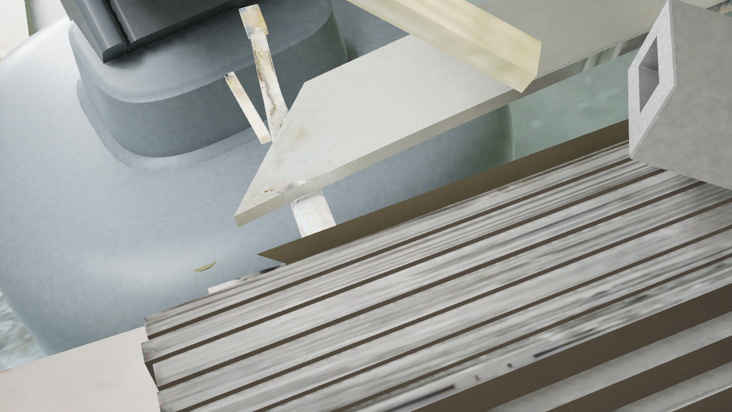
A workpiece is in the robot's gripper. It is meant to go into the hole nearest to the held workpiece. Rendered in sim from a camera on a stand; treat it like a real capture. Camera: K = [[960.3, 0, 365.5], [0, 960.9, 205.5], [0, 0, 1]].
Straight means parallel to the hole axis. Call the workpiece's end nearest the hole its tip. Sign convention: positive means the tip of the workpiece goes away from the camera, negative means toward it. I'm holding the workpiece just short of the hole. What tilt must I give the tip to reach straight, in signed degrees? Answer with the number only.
-5
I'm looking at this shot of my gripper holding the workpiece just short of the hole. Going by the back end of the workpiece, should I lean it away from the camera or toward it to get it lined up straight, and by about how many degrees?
Away from the camera, 5°
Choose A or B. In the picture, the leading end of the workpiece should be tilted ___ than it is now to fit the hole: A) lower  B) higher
B
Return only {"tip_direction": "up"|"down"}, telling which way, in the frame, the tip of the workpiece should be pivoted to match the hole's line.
{"tip_direction": "up"}
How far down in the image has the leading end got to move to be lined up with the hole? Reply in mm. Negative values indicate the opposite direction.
-6.4
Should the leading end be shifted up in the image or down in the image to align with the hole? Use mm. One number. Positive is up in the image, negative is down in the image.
+6.4
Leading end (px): (532, 67)
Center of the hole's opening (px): (648, 74)
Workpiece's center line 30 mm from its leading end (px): (420, 6)
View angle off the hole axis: 74°
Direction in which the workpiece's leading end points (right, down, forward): [0.88, 0.44, 0.16]
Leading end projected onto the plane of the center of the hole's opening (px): (640, 100)
